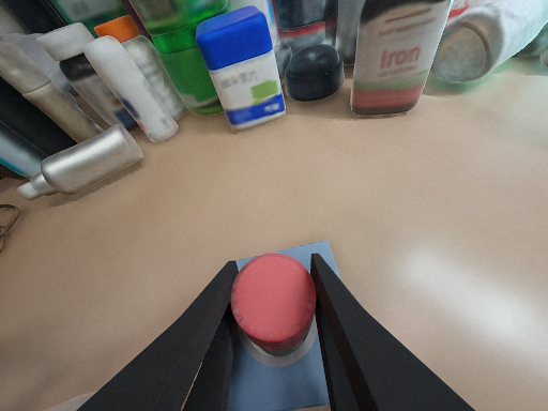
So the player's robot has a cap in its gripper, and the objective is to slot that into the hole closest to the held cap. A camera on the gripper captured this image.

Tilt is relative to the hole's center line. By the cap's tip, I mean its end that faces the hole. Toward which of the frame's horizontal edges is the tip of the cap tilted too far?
Toward the bottom edge

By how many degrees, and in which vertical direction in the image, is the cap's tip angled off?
4.2° down

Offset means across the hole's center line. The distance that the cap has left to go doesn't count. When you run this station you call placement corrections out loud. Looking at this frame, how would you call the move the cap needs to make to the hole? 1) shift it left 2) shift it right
1

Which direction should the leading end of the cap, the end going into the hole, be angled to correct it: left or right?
right

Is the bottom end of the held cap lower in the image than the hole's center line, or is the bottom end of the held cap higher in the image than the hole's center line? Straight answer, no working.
Higher

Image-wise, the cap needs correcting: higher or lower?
Lower

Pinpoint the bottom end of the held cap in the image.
[275, 304]

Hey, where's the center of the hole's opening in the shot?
[276, 313]

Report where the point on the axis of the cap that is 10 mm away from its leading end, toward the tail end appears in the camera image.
[274, 297]

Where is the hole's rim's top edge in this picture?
[276, 278]

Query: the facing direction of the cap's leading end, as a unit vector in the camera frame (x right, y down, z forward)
[0.08, 0.66, 0.75]

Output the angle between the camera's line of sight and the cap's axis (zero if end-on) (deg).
15.9

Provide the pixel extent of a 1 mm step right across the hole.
2.0

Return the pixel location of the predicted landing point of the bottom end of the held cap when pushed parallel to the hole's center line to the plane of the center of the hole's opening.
[283, 311]

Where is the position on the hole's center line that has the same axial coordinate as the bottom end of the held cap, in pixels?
[268, 307]

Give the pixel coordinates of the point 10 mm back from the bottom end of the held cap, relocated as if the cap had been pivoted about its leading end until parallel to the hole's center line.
[270, 299]

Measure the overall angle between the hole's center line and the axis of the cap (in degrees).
9.7
